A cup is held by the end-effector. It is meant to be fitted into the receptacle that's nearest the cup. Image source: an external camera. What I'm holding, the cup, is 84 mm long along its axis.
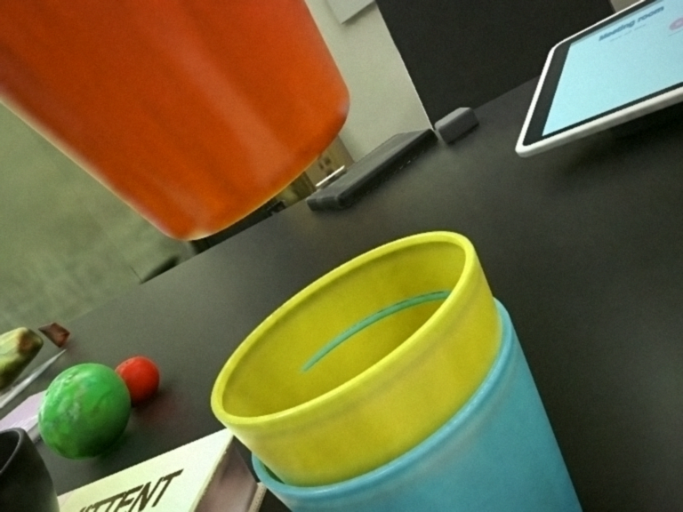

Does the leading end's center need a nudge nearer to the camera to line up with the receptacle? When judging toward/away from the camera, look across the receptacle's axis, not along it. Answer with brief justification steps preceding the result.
Leading end at [267, 174], receptacle at [336, 313]
Gap along the axis ≈ 39.2 mm
Pushed straight in, it lands at [347, 298]
Its miss has a component of 7.0 px further from the camera
Scale that way ≈ 1.23 px/mm
Offset = 7.0 / 1.23 = 5.7 mm
Answer: yes
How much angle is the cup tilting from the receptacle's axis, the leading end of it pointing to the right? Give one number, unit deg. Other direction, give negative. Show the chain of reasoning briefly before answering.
Leading end at [267, 174]
30 mm back along its center line: [186, 73]
If it were straight, that would be at [198, 67]
The difference has a component of 13.6 px to the left
At about 4.25 px/mm, that's 13.6 / 4.25 = 3.2 mm
Its tail end leans asin(3.2 / 30) = 6° that way, so its leading end points to the right
Answer: 6
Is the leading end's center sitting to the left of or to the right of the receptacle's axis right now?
right
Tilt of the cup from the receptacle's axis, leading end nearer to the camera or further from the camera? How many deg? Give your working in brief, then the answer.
If it were straight, the cup would be seen about 87° from end-on
It's seen about 78° from end-on
Its tail end leans 87 - 78 = 9° nearer to the camera, so its leading end points further from the camera
Answer: 9° further
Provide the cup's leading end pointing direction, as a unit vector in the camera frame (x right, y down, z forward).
[0.57, 0.72, 0.39]
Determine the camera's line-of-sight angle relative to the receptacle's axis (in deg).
71
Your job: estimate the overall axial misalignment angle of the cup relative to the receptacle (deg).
10
